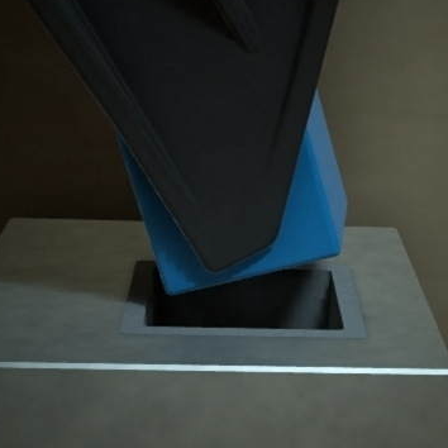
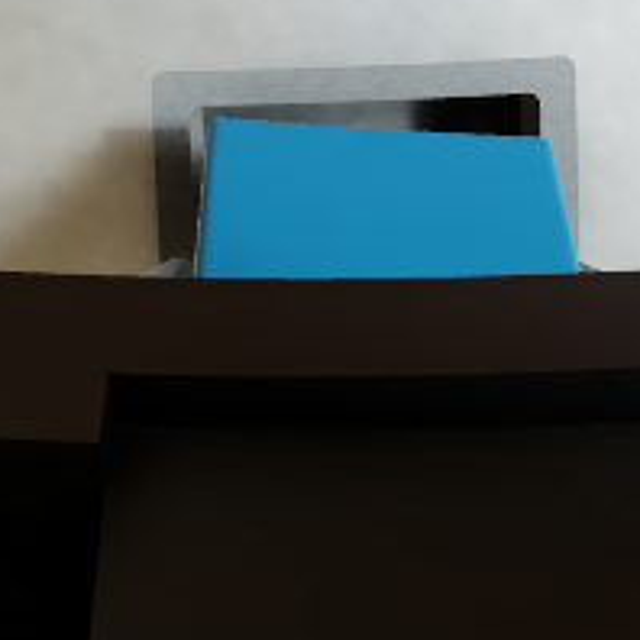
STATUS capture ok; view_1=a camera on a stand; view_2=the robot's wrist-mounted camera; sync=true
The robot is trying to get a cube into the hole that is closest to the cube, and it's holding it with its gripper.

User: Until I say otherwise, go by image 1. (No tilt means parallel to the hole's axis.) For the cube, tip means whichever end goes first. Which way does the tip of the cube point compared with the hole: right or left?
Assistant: Right
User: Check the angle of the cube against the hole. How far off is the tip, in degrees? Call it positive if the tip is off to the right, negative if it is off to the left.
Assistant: +17°
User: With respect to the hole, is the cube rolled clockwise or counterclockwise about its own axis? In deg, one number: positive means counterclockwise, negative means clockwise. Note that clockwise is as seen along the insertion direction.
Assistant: -7
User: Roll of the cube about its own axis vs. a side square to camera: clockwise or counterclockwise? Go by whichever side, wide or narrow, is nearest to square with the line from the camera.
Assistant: Clockwise
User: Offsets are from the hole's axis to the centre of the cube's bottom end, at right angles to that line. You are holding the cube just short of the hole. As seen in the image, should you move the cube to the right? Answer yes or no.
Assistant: No
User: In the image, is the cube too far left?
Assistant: No
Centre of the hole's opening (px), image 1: (243, 296)
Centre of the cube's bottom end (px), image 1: (262, 249)
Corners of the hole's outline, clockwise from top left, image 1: (154, 266), (331, 270), (344, 330), (142, 326)
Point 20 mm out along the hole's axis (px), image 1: (246, 183)
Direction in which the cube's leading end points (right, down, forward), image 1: [0.25, 0.93, 0.27]
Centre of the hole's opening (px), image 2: (370, 263)
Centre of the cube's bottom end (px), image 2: (365, 260)
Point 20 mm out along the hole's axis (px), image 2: (377, 335)
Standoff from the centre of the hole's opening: 8.3 mm
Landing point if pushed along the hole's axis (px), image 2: (362, 234)
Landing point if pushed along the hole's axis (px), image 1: (261, 295)
